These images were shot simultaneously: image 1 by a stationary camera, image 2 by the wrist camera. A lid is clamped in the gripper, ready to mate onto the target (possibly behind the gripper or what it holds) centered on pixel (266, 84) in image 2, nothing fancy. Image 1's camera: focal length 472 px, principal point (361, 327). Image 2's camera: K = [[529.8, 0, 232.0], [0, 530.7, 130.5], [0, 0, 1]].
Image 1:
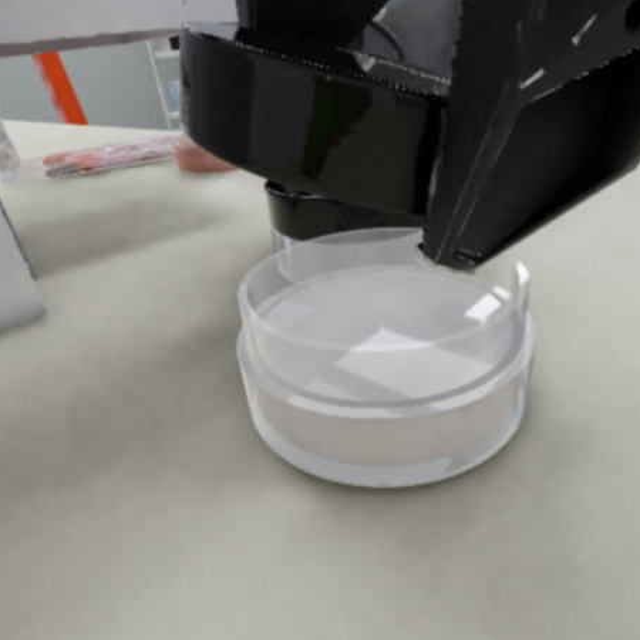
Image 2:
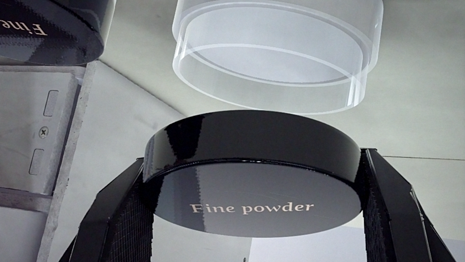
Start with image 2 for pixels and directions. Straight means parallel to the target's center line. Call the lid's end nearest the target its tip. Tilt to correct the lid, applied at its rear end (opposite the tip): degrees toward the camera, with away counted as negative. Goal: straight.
-13.7°
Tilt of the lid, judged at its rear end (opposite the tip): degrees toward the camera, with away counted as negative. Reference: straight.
13.7°
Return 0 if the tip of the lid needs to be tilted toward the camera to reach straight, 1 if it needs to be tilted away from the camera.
0
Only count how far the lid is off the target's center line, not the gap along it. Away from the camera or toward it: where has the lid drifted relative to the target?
Away from it
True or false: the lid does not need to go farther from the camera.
True
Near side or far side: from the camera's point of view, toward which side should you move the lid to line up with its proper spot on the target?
Near side
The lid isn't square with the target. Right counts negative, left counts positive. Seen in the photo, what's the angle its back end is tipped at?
-7.1°
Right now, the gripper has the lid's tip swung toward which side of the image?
Left
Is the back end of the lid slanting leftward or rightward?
It slants rightward.
